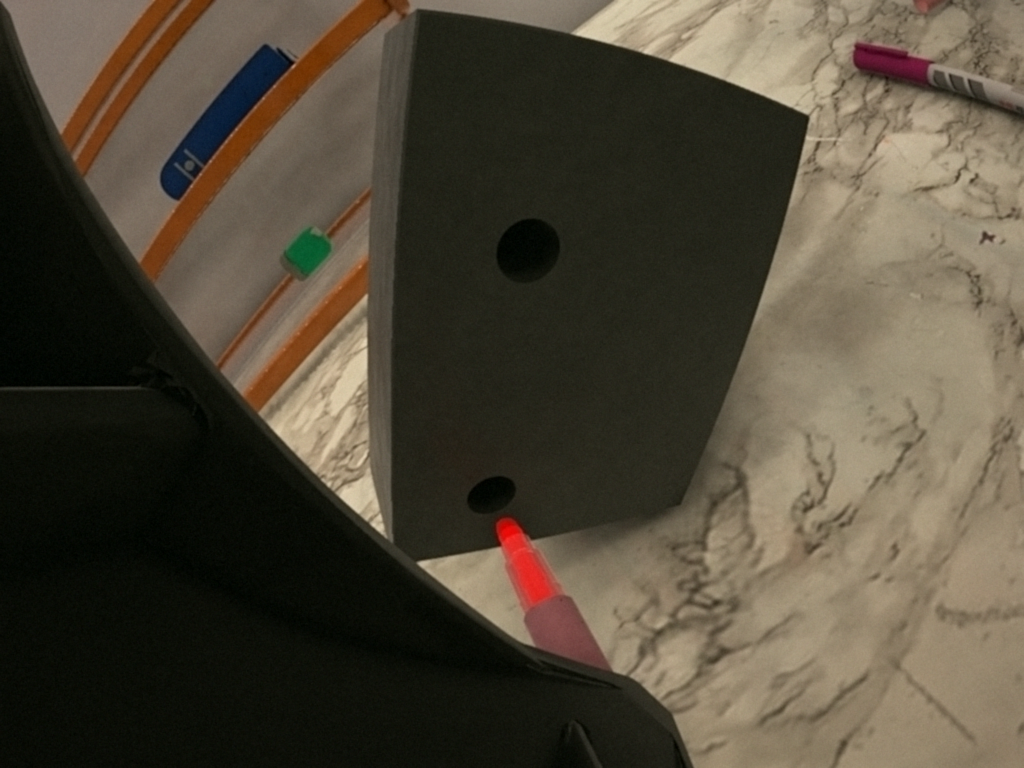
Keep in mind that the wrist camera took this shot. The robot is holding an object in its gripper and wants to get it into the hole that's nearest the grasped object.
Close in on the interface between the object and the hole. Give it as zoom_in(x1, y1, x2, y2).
zoom_in(420, 450, 680, 710)
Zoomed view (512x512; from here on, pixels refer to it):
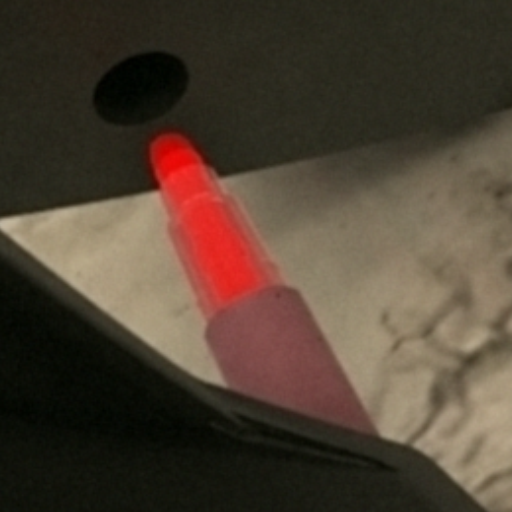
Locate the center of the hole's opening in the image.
(141, 89)
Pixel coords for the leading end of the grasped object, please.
(164, 138)
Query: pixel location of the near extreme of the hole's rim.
(126, 58)
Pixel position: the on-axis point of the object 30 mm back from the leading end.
(269, 347)
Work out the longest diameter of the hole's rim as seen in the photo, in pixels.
102 px
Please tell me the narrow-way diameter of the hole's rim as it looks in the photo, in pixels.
67 px
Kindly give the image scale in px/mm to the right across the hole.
8.8
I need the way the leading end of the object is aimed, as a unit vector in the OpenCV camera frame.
[-0.35, -0.52, 0.78]
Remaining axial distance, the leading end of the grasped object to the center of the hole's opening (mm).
2.8 mm
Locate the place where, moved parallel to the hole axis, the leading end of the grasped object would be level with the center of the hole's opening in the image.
(156, 121)
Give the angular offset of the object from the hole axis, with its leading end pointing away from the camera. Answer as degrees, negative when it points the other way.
0
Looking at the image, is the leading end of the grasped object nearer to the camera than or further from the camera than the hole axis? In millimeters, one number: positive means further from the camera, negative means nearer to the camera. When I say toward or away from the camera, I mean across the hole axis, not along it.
6.3
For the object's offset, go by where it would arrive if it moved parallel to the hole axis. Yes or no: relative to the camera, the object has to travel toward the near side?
Yes
